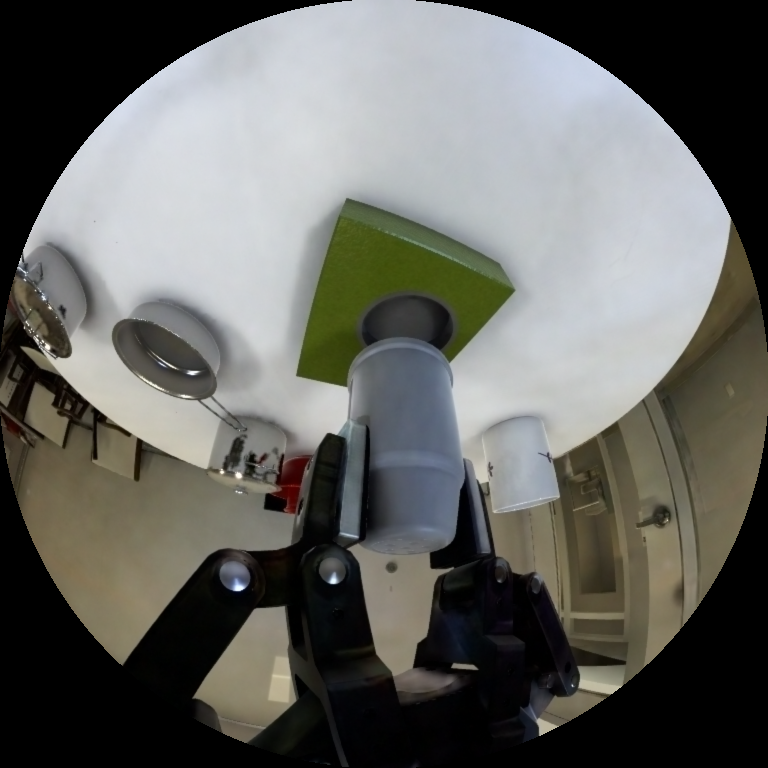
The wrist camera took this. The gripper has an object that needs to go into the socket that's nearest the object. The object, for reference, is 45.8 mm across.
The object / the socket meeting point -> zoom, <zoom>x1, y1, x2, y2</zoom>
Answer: <zoom>210, 240, 600, 630</zoom>
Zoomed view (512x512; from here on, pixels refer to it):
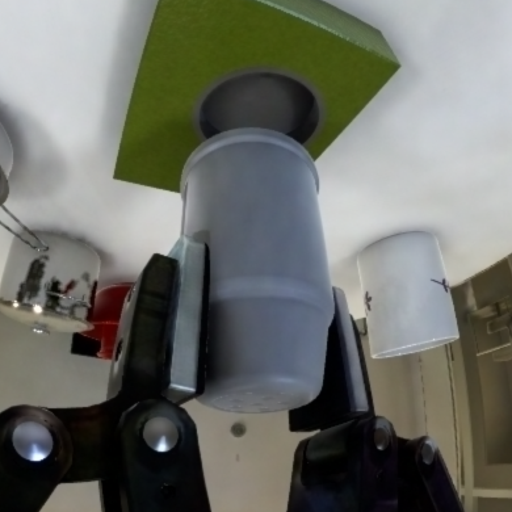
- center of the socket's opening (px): (259, 120)
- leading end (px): (249, 184)
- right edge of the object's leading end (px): (316, 179)
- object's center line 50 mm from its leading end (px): (255, 320)
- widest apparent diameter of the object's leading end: 135 px
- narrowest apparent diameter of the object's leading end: 103 px
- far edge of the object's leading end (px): (253, 229)
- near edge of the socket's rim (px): (256, 72)
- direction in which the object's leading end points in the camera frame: [0.01, -0.66, 0.75]
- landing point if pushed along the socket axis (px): (246, 120)
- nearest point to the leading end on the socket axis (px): (264, 184)
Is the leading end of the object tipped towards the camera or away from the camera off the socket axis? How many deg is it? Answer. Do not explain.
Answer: away, 14 degrees
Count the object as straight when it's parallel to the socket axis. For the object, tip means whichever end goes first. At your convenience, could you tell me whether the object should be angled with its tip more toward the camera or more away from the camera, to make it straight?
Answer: Toward
